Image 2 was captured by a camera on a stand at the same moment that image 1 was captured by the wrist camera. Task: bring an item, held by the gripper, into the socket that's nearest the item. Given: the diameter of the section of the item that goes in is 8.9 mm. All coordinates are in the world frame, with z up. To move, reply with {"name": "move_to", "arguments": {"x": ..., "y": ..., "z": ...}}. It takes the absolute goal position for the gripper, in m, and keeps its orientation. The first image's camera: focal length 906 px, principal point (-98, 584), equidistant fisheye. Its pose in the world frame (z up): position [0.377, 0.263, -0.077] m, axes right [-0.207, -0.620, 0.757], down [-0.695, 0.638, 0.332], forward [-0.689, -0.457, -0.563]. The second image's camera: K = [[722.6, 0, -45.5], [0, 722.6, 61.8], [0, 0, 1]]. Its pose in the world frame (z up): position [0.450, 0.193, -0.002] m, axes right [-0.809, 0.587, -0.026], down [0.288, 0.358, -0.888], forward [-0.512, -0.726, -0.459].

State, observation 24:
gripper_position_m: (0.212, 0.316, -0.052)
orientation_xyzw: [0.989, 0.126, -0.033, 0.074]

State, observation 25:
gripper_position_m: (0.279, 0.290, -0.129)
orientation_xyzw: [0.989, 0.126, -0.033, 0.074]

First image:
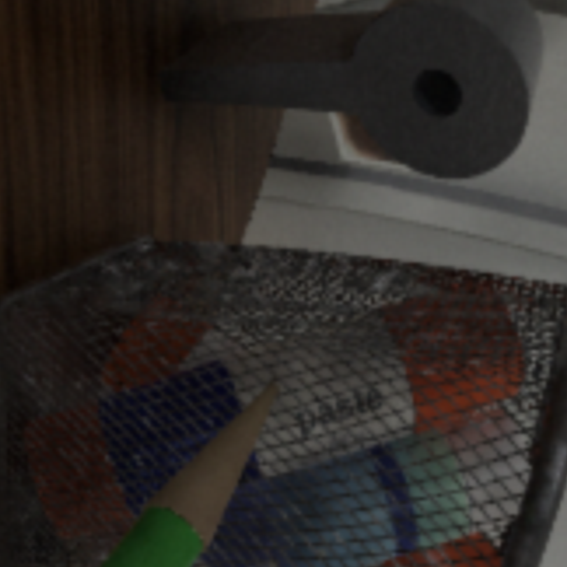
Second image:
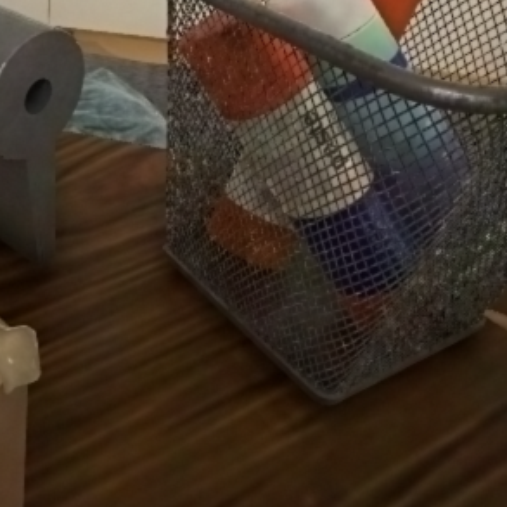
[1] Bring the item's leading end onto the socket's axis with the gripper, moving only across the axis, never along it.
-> {"name": "move_to", "arguments": {"x": 0.282, "y": 0.290, "z": -0.130}}

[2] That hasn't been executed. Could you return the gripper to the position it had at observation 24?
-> {"name": "move_to", "arguments": {"x": 0.212, "y": 0.316, "z": -0.052}}
